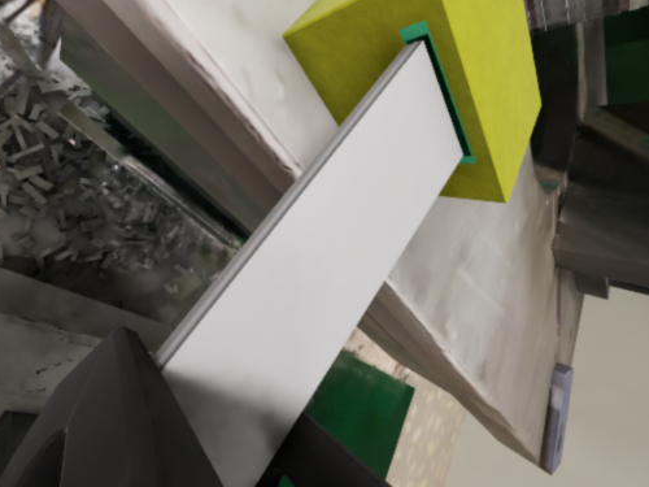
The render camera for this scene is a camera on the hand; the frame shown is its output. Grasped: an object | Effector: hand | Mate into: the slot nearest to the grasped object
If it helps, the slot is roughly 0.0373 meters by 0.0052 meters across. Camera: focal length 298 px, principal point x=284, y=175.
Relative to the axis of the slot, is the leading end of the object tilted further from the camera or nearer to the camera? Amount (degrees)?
nearer, 5.4°

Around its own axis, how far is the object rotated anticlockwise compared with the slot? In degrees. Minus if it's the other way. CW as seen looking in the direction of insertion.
-1.9

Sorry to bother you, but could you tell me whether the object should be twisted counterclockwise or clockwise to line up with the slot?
Counterclockwise

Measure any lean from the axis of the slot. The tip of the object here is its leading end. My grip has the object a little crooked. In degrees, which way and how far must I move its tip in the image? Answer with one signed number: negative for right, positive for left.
5.1°

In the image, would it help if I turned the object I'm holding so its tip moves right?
No

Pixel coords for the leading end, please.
x=438, y=105

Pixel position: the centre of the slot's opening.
x=441, y=104

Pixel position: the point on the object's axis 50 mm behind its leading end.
x=322, y=269

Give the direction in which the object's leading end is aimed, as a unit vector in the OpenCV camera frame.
[0.62, -0.74, 0.27]

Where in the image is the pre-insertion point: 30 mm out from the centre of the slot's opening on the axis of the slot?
x=391, y=196

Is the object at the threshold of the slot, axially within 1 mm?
yes

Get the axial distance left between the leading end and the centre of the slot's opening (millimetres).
0.5 mm

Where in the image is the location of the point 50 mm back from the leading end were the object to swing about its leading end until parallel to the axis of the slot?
x=343, y=279

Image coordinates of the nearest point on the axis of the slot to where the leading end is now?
x=440, y=105

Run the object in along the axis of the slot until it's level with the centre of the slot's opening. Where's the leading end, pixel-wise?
x=438, y=103

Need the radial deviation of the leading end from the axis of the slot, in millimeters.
0.7 mm
